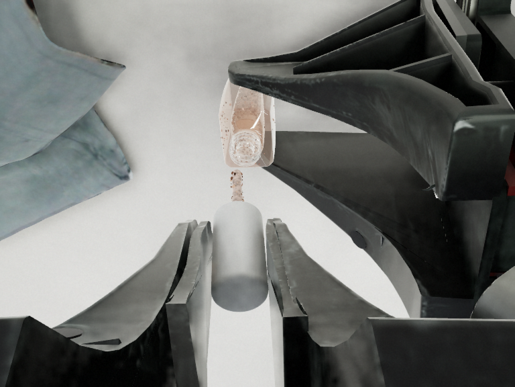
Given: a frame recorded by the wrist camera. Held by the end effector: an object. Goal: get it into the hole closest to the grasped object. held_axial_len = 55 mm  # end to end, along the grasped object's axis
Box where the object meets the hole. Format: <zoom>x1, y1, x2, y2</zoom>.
<zoom>160, 140, 280, 260</zoom>
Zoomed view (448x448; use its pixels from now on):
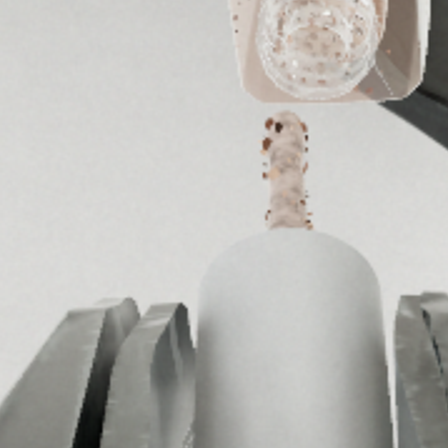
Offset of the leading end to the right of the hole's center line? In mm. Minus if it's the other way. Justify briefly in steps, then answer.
Leading end at (283, 125), hole at (314, 55)
Gap along the axis ≈ 13.8 mm
Pushed straight in, it lands at (298, 49)
Its miss has a component of 16.5 px to the left
Scale that way ≈ 10.35 px/mm
Offset = 16.5 / 10.35 = 1.6 mm
So: -1.6
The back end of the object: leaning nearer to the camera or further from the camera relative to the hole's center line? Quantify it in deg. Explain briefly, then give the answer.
Leading end at (283, 125)
30 mm back along its center line: (290, 343)
If it were straight, that would be at (244, 328)
The difference has a component of 8.5 px further from the camera
At about 10.05 px/mm, that's 8.5 / 10.05 = 0.8 mm
Its back end leans asin(0.8 / 30) = 2° that way, so its leading end points nearer to the camera
So: further, 2 deg
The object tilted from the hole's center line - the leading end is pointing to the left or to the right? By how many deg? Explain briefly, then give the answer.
Leading end at (283, 125)
30 mm back along its center line: (290, 343)
If it were straight, that would be at (244, 328)
The difference has a component of 47.7 px to the right
At about 12.87 px/mm, that's 47.7 / 12.87 = 3.7 mm
Its back end leans asin(3.7 / 30) = 7° that way, so its leading end points to the left
So: left, 7 deg
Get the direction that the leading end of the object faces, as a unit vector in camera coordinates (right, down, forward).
[-0.05, -0.60, 0.80]
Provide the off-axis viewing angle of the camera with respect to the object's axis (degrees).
35 deg
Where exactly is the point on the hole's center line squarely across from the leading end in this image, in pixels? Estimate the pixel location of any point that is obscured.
(300, 130)
